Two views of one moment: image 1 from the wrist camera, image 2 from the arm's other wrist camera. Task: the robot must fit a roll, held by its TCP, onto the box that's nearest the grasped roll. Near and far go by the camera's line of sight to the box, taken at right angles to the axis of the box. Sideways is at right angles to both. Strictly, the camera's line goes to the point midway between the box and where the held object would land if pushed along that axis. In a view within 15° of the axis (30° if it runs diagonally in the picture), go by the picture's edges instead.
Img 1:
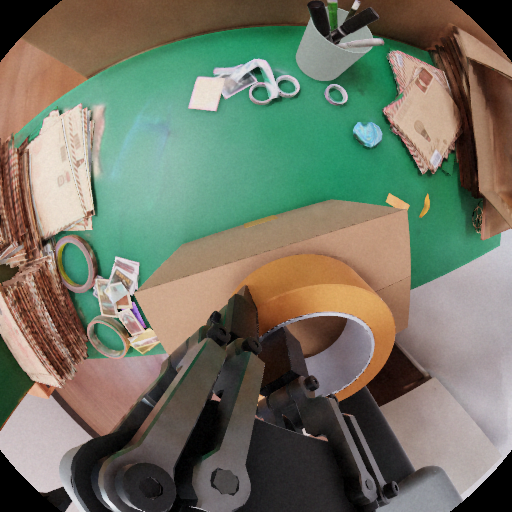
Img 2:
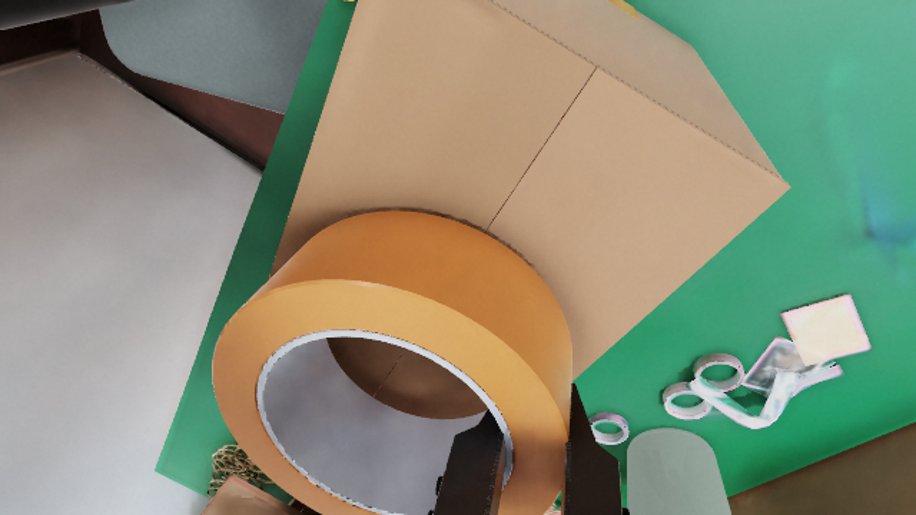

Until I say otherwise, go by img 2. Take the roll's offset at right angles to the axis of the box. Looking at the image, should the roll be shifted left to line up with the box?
Yes

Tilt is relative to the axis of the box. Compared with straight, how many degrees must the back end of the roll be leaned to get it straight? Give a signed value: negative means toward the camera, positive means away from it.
+5°

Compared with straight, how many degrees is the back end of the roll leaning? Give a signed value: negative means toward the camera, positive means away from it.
-5°

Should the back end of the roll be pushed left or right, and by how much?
Right, 2°

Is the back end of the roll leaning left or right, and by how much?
Left, 2°
